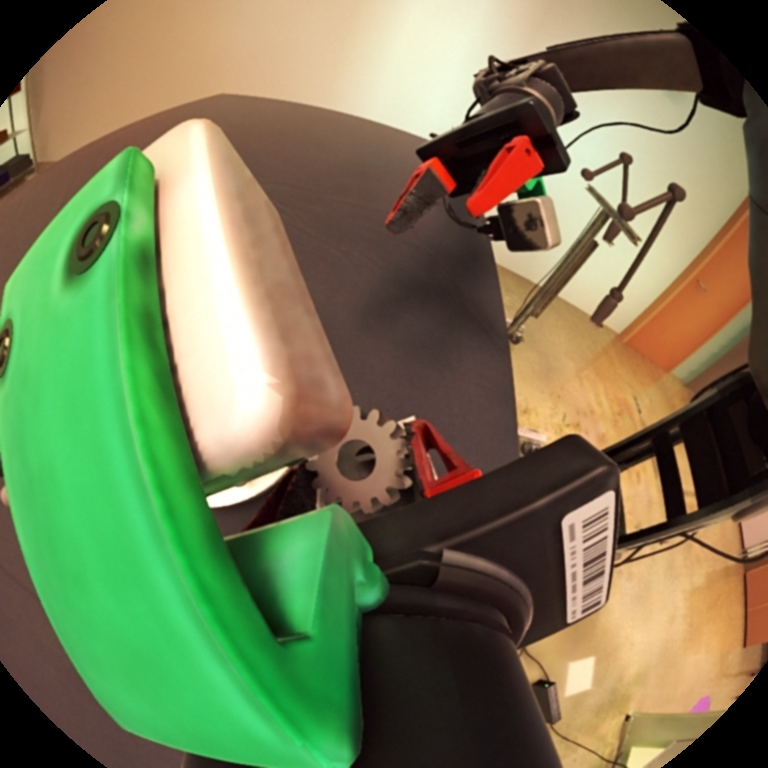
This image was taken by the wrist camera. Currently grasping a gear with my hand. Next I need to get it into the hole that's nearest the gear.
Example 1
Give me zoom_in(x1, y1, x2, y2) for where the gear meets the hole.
zoom_in(220, 340, 490, 610)
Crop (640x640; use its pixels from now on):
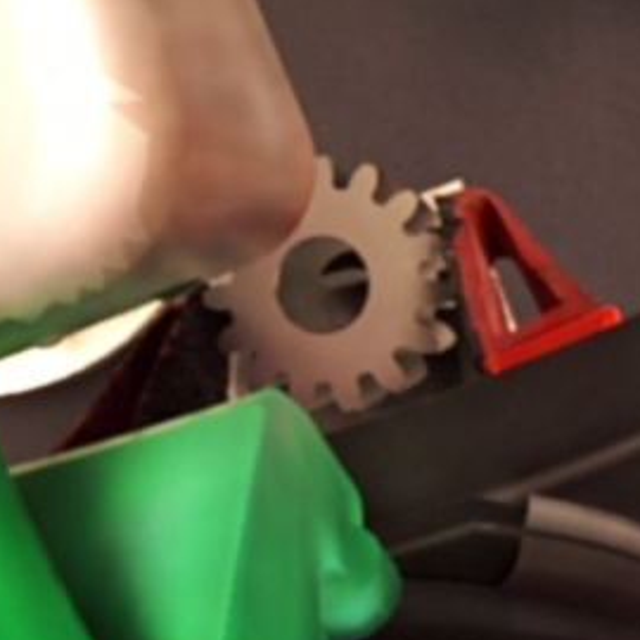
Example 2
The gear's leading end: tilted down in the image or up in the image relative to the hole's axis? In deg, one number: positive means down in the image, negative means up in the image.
-6
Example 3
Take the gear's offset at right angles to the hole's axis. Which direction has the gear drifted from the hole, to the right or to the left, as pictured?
It has drifted to the right.
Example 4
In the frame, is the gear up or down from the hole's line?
It's up from the line in the frame.
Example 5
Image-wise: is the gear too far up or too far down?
Too far up
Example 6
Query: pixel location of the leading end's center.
(356,289)
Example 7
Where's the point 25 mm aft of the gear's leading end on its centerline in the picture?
(322,284)
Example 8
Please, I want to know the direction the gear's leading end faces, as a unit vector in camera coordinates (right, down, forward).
[0.18, 0.26, 0.95]
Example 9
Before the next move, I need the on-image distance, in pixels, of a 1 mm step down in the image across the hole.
5.0
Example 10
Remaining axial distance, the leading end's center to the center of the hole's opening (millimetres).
Can't tell exactly when looking along the axis: about 0 to 14 mm. A side view would help.
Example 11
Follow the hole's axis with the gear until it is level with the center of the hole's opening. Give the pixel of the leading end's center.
(365,294)
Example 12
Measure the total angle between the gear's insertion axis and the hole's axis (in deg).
7°
